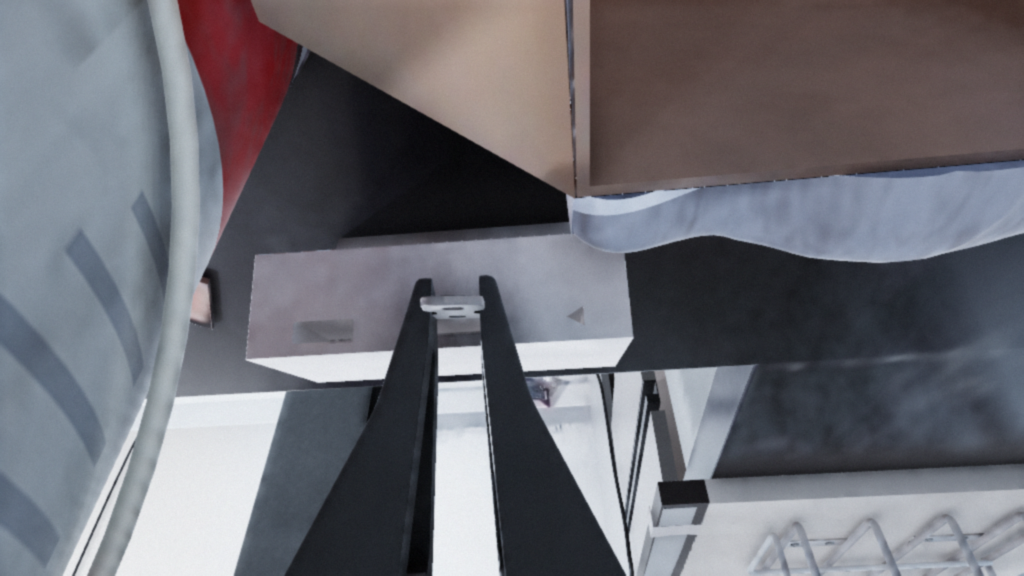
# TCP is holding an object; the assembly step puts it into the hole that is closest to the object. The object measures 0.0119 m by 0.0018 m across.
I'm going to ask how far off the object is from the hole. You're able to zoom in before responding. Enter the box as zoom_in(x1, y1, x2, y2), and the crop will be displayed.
zoom_in(370, 210, 540, 380)
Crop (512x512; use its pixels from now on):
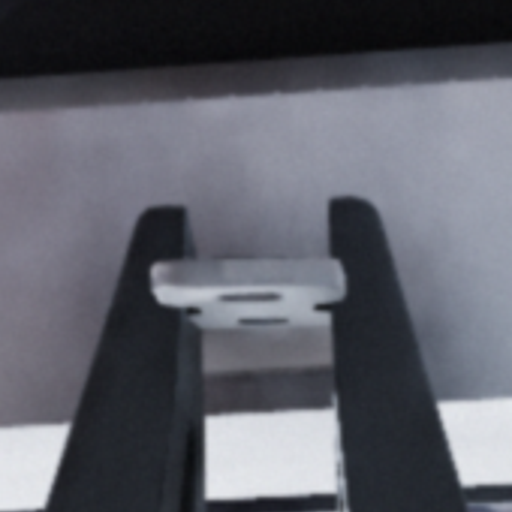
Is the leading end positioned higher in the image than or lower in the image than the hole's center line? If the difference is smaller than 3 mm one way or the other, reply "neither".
neither
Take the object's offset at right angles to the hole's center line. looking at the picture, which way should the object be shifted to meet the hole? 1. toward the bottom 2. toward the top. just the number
1
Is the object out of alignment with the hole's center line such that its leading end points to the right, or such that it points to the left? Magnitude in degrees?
8 degrees left
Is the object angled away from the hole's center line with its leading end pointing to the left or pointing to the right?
left
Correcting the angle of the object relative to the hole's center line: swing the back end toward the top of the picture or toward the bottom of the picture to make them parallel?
up
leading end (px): x=266, y=316
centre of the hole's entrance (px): x=237, y=342
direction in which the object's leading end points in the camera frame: [-0.06, 0.11, 0.99]
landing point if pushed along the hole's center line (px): x=276, y=330
